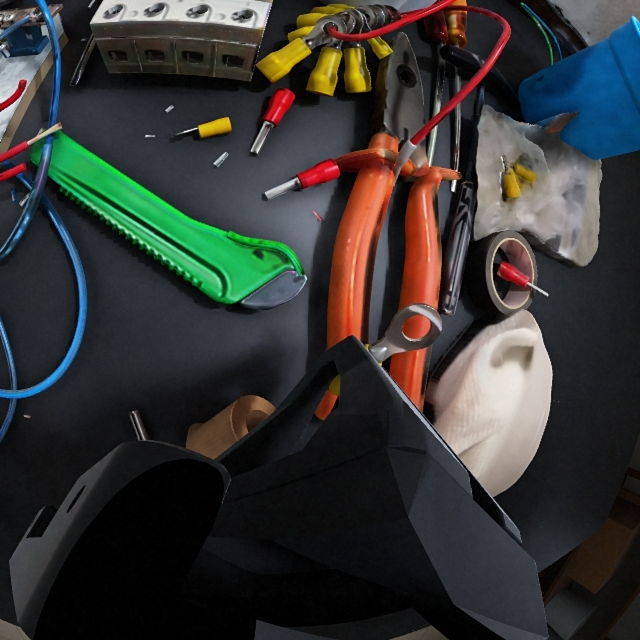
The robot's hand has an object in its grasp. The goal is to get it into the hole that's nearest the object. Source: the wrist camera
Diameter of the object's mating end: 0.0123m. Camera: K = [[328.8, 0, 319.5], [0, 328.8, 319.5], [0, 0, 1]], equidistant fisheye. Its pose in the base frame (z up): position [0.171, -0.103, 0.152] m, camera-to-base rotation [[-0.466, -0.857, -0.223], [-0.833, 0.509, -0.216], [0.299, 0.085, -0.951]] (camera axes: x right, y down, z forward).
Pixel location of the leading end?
(331, 381)
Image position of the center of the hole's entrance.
(262, 427)
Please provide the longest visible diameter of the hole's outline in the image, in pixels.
40
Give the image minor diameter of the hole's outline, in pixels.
27
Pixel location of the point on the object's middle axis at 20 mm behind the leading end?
(376, 353)
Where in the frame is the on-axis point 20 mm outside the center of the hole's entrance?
(297, 406)
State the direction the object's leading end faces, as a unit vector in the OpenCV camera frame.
[-0.75, 0.55, 0.37]
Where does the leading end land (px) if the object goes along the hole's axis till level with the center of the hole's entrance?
(274, 417)
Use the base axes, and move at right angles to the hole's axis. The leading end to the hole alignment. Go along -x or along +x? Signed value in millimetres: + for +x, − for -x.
2
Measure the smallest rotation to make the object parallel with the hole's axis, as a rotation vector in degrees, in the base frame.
[-3, 1, 2]
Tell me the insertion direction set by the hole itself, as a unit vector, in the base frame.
[-0.24, 0.79, -0.56]
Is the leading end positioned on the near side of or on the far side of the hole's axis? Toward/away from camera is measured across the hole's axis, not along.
far side
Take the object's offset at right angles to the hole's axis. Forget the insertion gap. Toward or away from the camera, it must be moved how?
Toward the camera
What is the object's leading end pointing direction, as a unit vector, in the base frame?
[-0.20, 0.83, -0.53]
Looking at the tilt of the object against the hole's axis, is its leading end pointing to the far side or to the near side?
near side
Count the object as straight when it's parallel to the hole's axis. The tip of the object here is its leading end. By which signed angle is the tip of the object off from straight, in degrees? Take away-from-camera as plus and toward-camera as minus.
-3°
